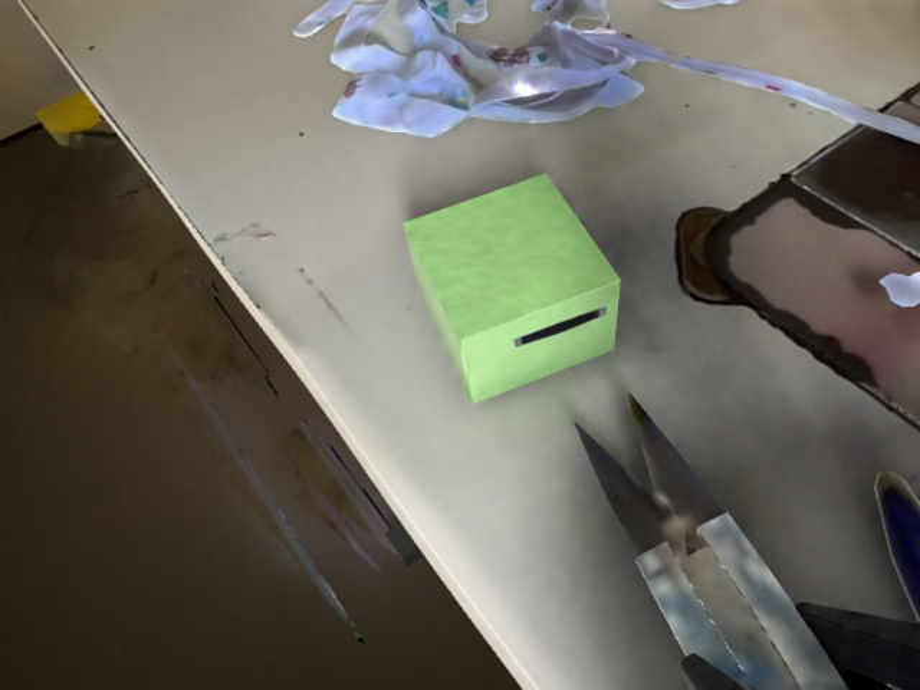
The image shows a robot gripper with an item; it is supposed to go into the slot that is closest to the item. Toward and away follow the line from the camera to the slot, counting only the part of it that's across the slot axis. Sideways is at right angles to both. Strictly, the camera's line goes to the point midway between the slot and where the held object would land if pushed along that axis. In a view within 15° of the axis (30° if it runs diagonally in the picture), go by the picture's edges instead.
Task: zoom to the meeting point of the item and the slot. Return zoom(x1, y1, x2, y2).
zoom(390, 170, 910, 690)
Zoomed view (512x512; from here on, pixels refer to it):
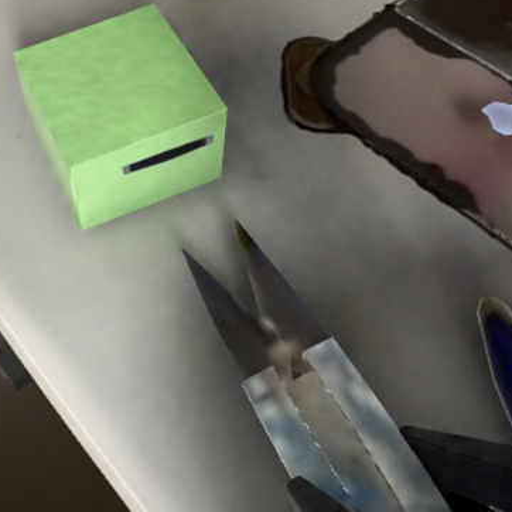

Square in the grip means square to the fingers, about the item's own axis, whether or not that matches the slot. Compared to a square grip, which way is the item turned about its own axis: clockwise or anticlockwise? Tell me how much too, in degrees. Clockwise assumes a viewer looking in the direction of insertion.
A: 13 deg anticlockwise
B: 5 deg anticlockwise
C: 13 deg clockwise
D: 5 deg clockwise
A

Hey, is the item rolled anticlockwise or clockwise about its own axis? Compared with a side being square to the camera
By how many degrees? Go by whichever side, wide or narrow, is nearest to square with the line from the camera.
Clockwise, 5 deg

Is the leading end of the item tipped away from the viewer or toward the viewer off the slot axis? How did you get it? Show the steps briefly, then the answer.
Leading end at (207,232)
50 mm back along its center line: (311,398)
If it were straight, that would be at (308,402)
The difference has a component of 2.1 px toward the viewer
At about 1.01 px/mm, that's 2.1 / 1.01 = 2.1 mm
Its rear end leans asin(2.1 / 50) = 2° that way, so its leading end points away from the viewer
Answer: Away

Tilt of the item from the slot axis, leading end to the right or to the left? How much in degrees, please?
Left, 1 deg

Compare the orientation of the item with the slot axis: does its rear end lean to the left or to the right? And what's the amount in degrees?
Right, 1 deg

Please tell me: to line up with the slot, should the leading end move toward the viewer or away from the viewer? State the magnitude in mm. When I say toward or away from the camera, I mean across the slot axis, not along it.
Toward, 5.1 mm

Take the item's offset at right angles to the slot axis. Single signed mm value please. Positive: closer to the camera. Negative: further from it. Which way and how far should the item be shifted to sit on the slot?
5.1
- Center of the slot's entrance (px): (168,155)
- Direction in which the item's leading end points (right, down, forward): [-0.35, -0.70, 0.62]
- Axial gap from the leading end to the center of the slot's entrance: 24.5 mm
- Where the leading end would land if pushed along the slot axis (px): (168,166)
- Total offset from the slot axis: 5.3 mm
